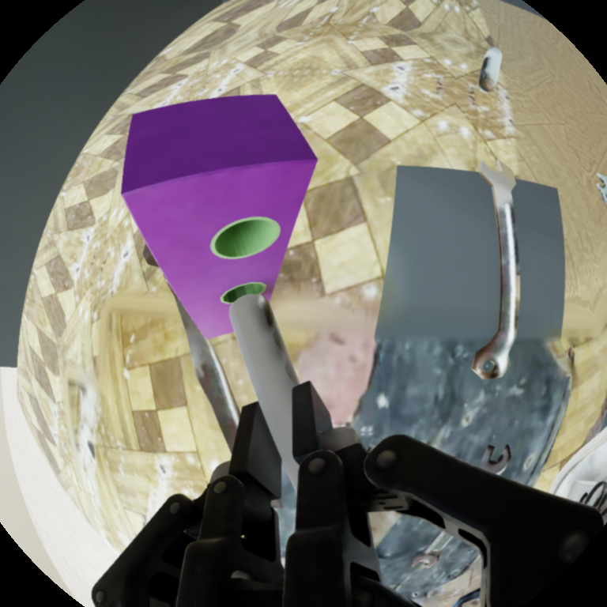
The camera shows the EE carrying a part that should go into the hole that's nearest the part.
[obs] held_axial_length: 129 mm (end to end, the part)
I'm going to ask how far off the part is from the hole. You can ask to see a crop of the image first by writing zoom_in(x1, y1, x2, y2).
zoom_in(130, 210, 340, 420)
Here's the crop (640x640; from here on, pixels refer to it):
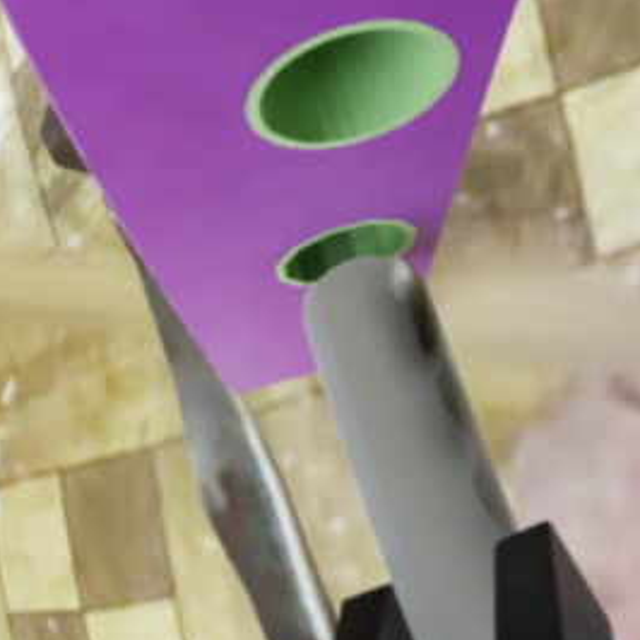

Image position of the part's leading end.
(352, 266)

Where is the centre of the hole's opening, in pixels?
(346, 254)

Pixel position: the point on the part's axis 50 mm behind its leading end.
(462, 581)

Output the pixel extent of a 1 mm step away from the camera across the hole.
2.2

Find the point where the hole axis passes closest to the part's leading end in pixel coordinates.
(351, 268)

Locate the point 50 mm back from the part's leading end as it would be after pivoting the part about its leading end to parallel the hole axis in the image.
(458, 581)

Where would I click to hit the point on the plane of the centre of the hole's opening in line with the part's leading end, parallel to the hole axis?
(348, 253)

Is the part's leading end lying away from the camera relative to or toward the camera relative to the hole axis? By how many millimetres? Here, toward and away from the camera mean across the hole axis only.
0 mm

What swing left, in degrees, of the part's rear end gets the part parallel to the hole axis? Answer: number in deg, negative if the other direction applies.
1

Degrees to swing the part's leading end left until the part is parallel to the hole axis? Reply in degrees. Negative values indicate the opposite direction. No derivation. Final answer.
-1

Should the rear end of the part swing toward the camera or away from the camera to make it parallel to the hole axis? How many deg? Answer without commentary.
Away, 3°

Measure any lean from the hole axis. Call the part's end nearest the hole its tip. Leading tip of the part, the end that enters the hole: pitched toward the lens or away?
Away
